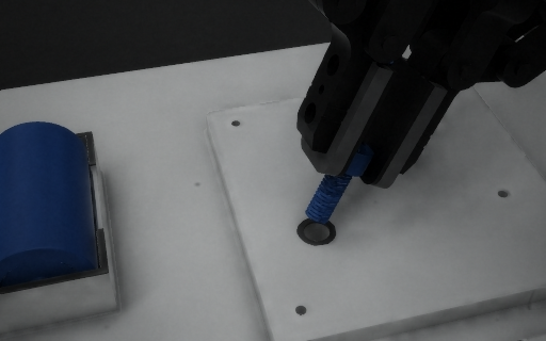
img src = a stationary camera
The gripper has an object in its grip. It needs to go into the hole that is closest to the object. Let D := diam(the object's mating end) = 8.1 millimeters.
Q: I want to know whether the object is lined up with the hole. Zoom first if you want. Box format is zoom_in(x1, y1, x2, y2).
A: zoom_in(260, 150, 380, 270)
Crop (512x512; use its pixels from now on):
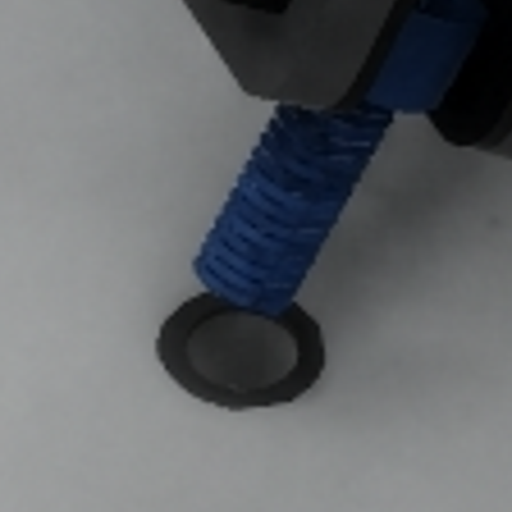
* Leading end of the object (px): (238, 287)
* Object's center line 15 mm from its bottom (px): (325, 127)
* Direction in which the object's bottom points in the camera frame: [-0.40, 0.82, 0.40]
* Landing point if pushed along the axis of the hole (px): (235, 343)
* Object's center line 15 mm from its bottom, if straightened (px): (248, 148)

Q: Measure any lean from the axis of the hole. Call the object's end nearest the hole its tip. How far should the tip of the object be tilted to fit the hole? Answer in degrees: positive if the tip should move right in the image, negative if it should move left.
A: +21.8°

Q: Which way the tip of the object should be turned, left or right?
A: It should be turned to the right.

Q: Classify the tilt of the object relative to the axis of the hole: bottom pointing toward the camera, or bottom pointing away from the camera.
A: Toward

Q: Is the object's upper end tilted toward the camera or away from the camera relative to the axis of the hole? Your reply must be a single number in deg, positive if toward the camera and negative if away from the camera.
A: -20.1
